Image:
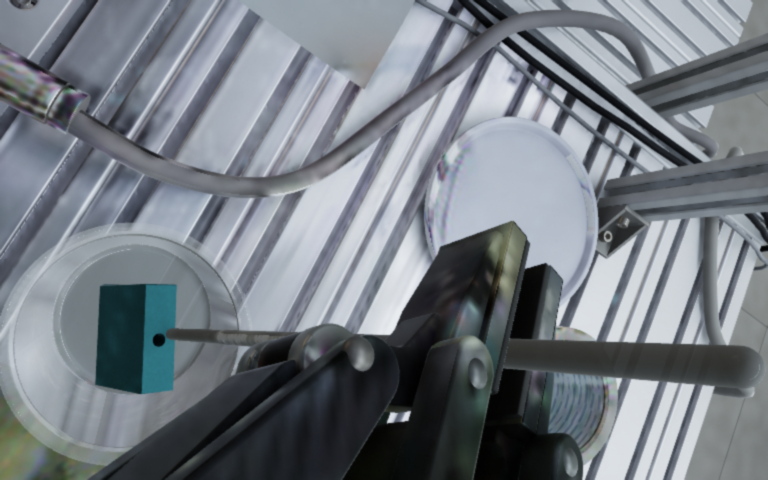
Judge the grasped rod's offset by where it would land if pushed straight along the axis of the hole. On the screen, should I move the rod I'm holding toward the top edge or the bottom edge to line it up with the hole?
bottom
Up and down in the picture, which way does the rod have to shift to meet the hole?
Down
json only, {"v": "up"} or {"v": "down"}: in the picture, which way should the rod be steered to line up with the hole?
{"v": "down"}
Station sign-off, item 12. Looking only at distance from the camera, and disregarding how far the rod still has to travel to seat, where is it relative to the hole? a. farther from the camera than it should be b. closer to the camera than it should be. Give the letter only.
a
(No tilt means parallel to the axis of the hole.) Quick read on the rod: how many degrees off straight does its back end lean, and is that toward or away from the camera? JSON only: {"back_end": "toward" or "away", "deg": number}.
{"back_end": "toward", "deg": 13}
